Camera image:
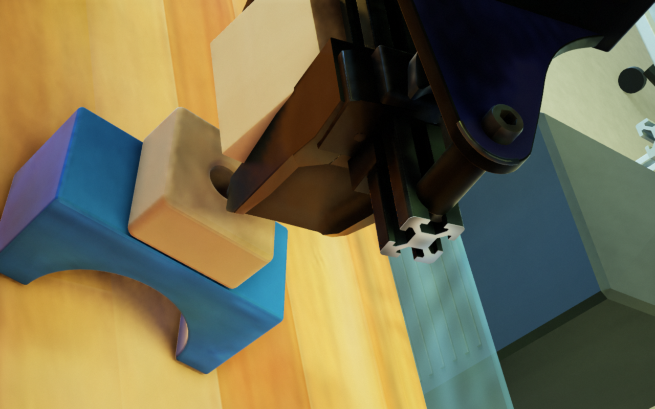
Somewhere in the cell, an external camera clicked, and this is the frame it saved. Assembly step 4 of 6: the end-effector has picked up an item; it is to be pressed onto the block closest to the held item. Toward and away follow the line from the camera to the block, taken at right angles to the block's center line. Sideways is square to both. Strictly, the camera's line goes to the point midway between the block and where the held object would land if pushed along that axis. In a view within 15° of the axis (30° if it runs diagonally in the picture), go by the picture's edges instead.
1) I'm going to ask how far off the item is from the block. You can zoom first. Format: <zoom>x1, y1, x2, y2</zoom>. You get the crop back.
<zoom>0, 0, 390, 390</zoom>
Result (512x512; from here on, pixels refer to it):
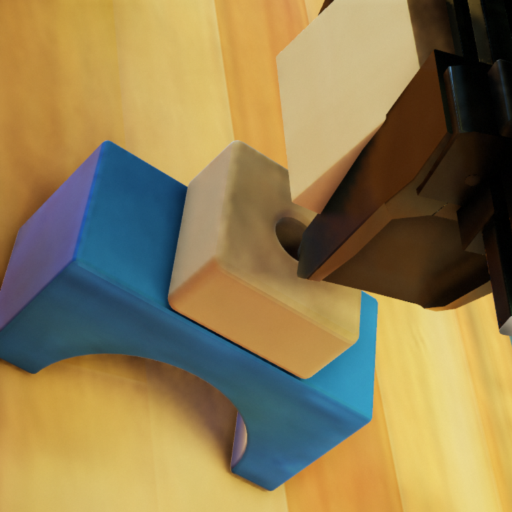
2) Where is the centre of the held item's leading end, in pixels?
(355, 160)
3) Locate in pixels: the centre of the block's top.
(297, 237)
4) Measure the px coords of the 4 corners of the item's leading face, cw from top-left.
(275, 56), (410, 124), (436, 265), (291, 202)
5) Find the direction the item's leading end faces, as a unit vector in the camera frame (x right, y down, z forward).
[-0.67, 0.51, 0.54]
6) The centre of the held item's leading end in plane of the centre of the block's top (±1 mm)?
No
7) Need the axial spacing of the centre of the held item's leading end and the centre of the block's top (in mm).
20 mm
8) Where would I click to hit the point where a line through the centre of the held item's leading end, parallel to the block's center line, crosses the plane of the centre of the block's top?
(276, 229)
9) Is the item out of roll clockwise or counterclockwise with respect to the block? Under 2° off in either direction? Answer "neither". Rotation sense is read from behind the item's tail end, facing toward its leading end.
Counterclockwise
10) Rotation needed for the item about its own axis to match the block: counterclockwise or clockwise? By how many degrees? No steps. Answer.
Clockwise, 11°
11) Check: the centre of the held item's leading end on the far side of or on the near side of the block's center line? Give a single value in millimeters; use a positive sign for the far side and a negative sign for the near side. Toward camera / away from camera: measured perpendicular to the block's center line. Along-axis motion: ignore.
-3
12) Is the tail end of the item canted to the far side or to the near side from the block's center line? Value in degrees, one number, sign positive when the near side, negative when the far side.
0
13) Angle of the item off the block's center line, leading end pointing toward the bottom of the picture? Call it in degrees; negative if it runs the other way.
0
